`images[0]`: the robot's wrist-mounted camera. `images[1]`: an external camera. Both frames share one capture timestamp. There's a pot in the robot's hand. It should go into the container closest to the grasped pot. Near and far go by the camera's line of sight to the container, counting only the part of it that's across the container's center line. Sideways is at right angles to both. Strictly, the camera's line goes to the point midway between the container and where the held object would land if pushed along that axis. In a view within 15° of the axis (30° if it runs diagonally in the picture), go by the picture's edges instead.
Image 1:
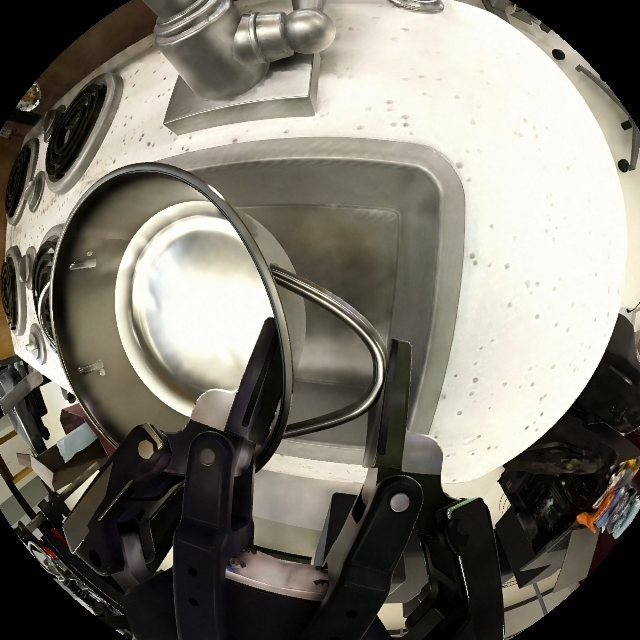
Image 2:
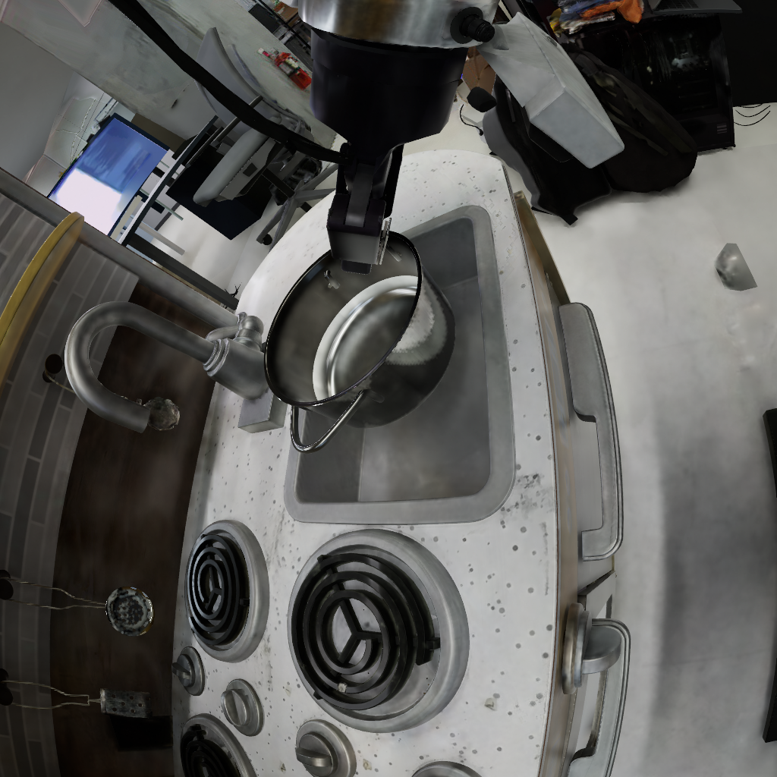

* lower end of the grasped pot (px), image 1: [203, 314]
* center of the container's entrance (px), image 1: [218, 305]
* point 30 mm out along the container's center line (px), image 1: [186, 315]
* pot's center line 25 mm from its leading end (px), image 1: [176, 326]
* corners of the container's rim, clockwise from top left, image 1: [105, 193], [442, 171], [402, 450], [114, 389]
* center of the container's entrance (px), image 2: [385, 349]
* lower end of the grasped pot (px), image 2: [387, 354]
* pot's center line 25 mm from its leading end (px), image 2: [366, 338]
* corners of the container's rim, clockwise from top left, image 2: [330, 275], [471, 211], [489, 494], [292, 503]
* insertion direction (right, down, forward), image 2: [0.58, 0.38, 0.72]
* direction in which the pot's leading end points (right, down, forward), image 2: [0.56, 0.39, 0.73]
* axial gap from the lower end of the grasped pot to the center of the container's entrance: 4 mm
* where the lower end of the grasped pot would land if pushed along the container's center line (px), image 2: [390, 356]
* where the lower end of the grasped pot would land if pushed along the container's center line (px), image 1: [206, 313]

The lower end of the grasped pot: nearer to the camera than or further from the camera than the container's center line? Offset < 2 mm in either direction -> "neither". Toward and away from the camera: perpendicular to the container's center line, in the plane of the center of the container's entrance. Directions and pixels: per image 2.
nearer

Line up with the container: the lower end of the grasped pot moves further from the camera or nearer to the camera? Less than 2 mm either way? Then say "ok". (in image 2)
further

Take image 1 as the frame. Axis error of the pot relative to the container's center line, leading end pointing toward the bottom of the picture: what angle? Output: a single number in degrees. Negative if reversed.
-2

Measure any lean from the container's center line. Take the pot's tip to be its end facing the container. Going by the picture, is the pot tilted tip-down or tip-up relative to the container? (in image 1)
tip-up
